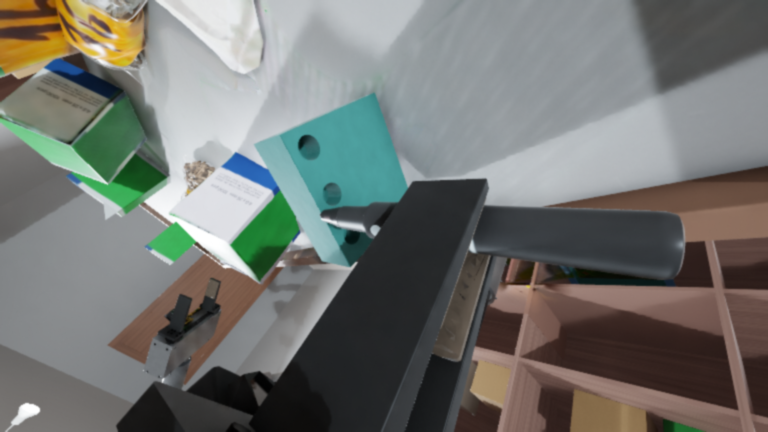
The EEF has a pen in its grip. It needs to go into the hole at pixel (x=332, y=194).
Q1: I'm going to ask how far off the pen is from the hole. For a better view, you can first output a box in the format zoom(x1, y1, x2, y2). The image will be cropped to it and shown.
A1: zoom(270, 150, 370, 250)
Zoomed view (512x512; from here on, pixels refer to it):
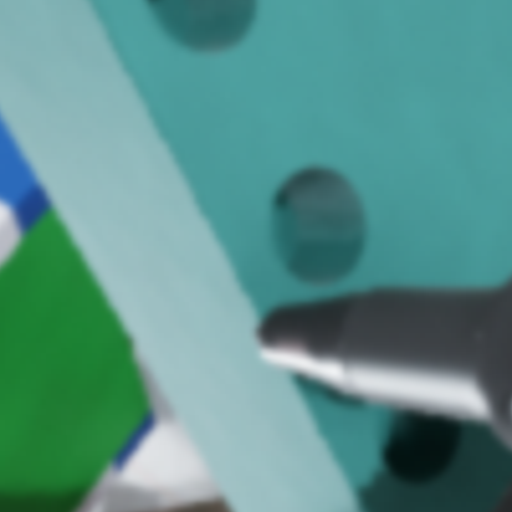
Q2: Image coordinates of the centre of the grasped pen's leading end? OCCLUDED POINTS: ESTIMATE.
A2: (260, 333)
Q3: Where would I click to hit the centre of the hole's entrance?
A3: (320, 226)
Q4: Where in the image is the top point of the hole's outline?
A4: (319, 166)
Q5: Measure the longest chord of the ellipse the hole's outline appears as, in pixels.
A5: 119
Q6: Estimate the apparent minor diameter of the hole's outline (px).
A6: 95
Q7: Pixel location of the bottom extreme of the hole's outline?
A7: (321, 285)
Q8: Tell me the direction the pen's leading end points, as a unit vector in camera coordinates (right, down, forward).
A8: [-0.79, -0.06, 0.61]
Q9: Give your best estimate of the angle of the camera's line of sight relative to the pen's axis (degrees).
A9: 39
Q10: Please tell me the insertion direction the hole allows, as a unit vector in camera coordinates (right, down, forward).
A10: [-0.75, -0.02, 0.66]
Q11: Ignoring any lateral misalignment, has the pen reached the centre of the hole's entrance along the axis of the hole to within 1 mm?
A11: Yes
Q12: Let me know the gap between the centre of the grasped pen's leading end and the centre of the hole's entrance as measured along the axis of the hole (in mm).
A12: 0
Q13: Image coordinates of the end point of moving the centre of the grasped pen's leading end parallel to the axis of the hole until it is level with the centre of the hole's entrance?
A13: (257, 333)
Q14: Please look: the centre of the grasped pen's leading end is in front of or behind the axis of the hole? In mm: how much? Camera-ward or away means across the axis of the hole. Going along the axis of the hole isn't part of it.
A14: 8 mm in front
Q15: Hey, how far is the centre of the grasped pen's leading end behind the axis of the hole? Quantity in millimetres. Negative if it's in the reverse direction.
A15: -8
